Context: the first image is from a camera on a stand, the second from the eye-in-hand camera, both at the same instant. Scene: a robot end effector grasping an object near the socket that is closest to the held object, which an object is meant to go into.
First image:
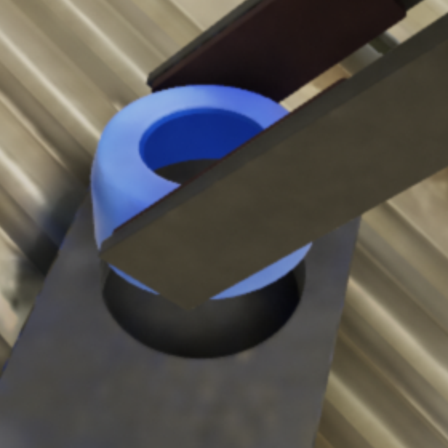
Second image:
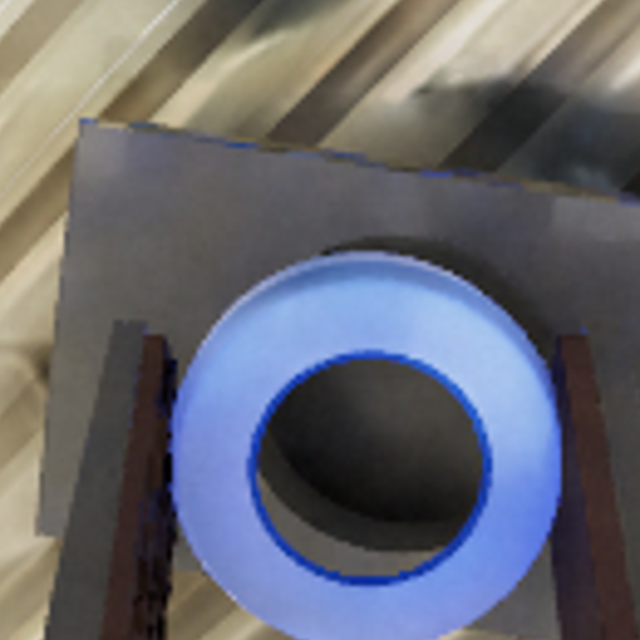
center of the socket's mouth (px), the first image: (206, 268)
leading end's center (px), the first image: (209, 221)
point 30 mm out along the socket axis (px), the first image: (212, 191)
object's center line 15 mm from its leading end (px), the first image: (207, 167)
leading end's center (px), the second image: (364, 437)
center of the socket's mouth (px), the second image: (395, 399)
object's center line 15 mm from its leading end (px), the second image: (368, 460)
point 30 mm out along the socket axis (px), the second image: (361, 459)
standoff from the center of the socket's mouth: 2.1 cm
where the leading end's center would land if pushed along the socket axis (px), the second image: (387, 398)
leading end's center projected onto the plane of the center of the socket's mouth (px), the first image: (205, 272)
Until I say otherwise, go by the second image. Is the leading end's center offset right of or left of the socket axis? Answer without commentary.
left
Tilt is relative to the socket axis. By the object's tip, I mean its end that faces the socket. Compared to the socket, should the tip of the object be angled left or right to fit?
Right.
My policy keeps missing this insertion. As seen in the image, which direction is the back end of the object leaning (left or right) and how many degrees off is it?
Right, 10 degrees
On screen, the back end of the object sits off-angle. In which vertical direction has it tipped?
Up
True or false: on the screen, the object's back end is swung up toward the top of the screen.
True
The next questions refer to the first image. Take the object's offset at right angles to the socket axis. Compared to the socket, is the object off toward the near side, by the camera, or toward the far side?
Toward the near side, 1 mm.
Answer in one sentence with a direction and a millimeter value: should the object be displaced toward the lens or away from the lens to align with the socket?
It should be displaced 1 mm away from the lens.
